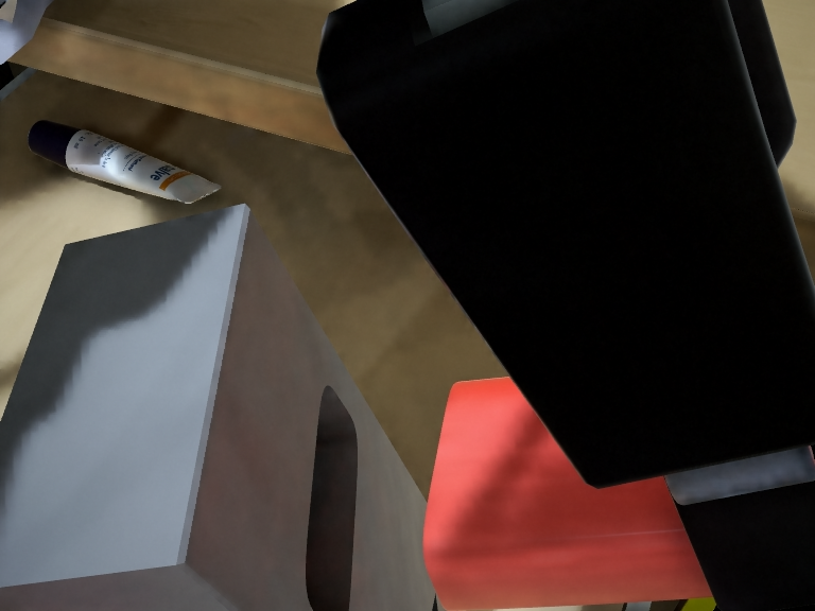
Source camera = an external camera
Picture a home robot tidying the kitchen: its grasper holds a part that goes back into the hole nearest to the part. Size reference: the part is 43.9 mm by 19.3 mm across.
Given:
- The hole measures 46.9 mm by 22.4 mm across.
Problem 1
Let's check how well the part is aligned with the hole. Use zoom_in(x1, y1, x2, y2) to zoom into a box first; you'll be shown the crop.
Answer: zoom_in(200, 201, 610, 611)
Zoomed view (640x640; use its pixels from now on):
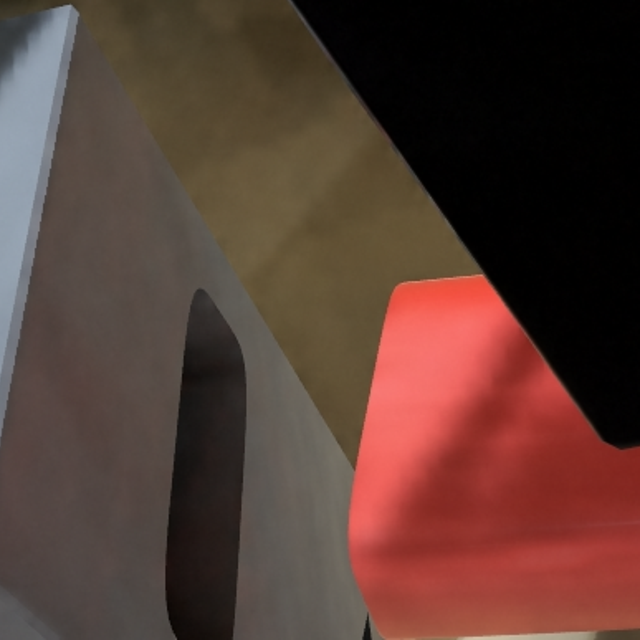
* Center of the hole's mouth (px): (210, 472)
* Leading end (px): (390, 447)
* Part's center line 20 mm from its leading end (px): (561, 434)
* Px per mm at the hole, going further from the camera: 2.8
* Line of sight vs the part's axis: 74.6°
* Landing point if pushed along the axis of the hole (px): (197, 474)
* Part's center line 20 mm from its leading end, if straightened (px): (561, 424)
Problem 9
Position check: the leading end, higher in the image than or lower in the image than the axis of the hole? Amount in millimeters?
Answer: 0.0 mm
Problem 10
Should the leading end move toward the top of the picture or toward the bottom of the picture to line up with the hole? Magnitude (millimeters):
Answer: 0.0 mm
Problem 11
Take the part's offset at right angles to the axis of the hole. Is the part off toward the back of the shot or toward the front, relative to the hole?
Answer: Toward the front
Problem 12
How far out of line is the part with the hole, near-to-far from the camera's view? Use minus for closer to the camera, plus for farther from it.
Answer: -4.7 mm
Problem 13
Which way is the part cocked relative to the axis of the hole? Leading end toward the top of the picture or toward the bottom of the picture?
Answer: Up
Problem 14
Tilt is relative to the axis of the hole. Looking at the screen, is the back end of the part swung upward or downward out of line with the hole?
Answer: downward
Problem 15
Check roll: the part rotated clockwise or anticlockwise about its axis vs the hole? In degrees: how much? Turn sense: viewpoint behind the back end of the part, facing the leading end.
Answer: Clockwise, 14.4°
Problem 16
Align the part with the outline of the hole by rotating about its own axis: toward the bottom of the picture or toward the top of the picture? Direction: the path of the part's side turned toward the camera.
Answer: Down
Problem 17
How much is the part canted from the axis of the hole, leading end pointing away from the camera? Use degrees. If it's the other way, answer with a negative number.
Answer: 2.6
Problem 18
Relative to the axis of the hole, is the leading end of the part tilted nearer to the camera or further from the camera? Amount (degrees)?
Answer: Further, 2.6°
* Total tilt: 4.2°
